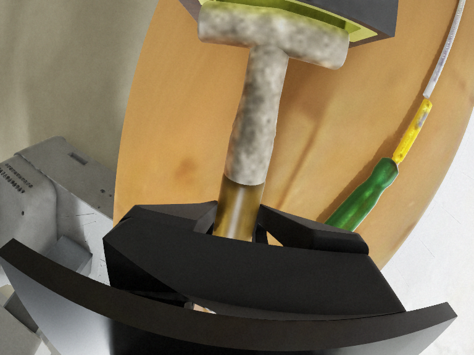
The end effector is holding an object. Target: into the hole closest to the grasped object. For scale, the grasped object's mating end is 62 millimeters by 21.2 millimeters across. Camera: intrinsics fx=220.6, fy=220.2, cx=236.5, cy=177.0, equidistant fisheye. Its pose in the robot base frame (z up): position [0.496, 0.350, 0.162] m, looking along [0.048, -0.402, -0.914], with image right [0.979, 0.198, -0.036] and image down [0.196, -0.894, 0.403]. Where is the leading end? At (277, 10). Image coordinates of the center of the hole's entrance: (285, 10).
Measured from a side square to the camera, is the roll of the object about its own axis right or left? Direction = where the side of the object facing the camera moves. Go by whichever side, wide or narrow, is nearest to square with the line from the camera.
Right
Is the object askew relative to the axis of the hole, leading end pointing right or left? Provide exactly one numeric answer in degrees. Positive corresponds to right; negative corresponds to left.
-1
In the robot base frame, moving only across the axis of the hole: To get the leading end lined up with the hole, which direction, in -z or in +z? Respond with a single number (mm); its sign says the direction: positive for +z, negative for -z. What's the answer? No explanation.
+0.3
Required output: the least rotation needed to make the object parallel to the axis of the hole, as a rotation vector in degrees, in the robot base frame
[-4, 0, -1]
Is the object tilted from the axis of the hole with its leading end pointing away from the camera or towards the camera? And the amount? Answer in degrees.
4 degrees towards
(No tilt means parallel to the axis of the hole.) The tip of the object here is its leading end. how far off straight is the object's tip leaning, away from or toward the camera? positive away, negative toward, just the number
-4°
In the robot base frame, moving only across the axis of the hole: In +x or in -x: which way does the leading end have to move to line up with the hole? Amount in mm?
3.1 mm +x
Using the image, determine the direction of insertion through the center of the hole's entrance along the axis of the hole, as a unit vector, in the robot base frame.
[-0.01, 1.00, 0.00]
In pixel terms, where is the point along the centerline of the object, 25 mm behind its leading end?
(267, 62)
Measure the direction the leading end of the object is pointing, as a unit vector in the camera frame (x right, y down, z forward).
[0.17, -0.87, -0.47]
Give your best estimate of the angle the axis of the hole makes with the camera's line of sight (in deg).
69
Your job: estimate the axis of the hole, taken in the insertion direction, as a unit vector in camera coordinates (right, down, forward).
[0.19, -0.90, -0.40]
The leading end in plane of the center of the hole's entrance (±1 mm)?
Yes
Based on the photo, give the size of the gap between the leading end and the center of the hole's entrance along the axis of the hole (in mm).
0.7
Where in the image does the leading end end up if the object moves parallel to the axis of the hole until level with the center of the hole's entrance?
(278, 8)
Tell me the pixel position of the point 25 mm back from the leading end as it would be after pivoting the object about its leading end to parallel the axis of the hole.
(266, 61)
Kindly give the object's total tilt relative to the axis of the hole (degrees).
4
